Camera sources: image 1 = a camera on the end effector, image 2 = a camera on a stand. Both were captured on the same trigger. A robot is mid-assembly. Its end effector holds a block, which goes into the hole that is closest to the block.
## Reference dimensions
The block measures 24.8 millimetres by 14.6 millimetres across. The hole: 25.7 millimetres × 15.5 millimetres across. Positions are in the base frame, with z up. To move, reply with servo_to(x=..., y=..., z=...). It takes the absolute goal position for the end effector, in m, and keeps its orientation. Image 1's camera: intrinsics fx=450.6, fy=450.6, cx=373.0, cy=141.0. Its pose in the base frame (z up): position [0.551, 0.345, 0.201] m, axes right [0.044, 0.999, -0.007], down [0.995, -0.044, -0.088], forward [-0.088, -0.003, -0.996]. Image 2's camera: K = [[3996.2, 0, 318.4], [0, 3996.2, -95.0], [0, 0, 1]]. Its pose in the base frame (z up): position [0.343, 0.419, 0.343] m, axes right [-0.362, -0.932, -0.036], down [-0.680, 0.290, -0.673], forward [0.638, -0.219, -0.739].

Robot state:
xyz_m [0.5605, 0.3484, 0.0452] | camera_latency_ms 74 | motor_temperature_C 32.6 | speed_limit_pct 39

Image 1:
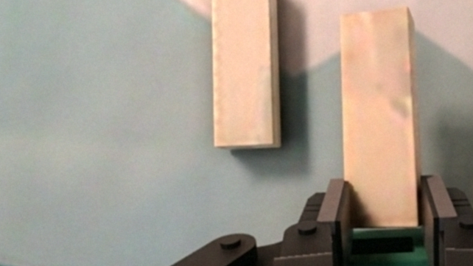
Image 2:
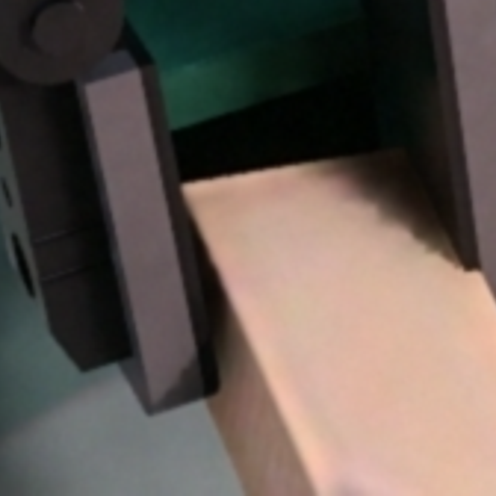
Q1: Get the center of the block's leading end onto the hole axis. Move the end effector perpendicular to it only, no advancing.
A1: servo_to(x=0.5606, y=0.3448, z=0.0456)

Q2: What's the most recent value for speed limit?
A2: 39%
